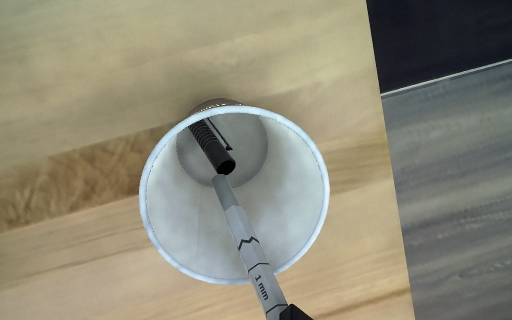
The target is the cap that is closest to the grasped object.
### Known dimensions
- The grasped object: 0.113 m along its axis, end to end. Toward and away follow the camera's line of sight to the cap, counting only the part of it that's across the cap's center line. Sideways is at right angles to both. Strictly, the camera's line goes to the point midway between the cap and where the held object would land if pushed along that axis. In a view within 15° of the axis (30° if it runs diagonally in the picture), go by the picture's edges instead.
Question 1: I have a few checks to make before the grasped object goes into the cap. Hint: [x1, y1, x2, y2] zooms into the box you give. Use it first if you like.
[160, 150, 260, 250]
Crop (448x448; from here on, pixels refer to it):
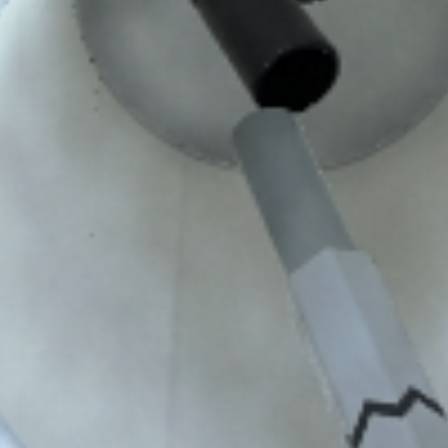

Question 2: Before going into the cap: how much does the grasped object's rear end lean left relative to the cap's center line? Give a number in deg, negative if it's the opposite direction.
7

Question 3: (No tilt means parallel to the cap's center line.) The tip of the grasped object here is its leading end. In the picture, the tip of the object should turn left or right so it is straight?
left

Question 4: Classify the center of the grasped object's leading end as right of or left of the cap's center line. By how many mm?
7.3 mm left

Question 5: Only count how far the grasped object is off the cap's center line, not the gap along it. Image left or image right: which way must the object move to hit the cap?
Image right

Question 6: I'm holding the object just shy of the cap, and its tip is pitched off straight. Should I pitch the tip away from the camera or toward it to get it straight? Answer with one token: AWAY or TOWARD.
TOWARD
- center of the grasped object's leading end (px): (264, 134)
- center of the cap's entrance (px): (297, 79)
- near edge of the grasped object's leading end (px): (250, 112)
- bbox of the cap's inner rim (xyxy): [260, 47, 334, 110]
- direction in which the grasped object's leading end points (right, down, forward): [-0.34, -0.61, 0.72]
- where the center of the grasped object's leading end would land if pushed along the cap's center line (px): (246, 107)
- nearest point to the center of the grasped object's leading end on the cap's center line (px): (316, 106)
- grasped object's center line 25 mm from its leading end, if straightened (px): (354, 270)
